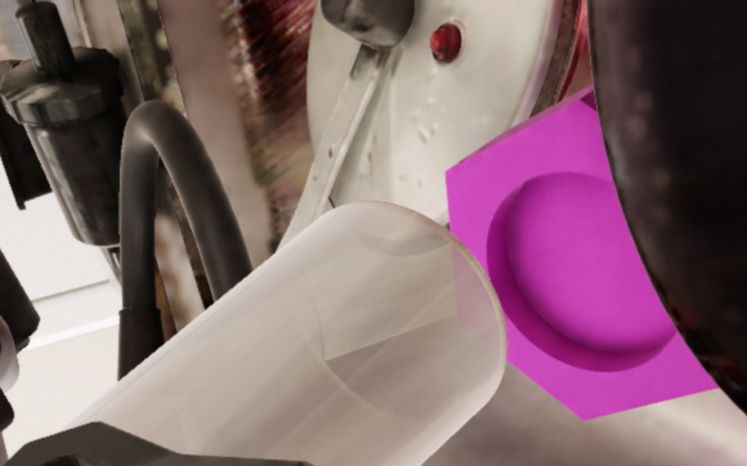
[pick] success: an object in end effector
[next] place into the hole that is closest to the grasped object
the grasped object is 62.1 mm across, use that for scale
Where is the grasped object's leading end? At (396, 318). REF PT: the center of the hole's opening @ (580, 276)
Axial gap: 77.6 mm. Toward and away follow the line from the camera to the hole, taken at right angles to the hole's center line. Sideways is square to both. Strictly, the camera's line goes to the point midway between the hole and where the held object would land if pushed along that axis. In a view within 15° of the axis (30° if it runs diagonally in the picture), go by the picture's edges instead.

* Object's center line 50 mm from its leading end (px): (280, 420)
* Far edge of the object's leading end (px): (334, 377)
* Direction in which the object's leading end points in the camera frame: [0.48, -0.51, 0.71]
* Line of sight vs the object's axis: 42 degrees
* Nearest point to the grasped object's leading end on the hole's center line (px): (444, 406)
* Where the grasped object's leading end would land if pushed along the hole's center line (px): (543, 200)
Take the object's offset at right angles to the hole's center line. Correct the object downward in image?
Yes
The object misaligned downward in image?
No
